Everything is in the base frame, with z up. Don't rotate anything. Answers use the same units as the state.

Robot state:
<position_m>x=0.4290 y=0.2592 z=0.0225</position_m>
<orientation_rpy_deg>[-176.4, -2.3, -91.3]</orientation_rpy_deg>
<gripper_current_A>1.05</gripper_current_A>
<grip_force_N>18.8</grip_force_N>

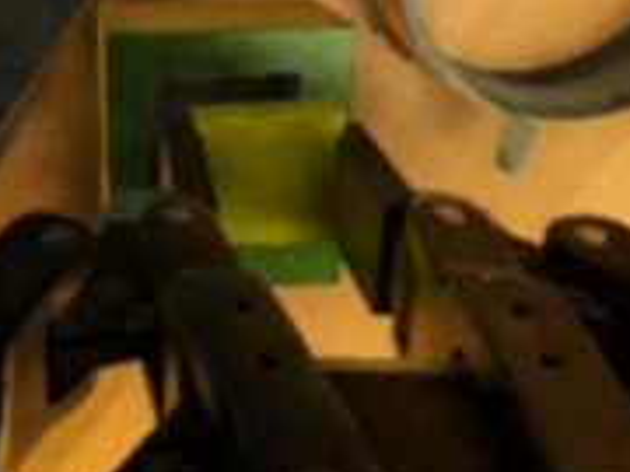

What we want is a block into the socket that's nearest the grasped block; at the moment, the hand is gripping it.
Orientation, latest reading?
[-176.4, -2.3, -91.3]
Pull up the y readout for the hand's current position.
0.2592 m
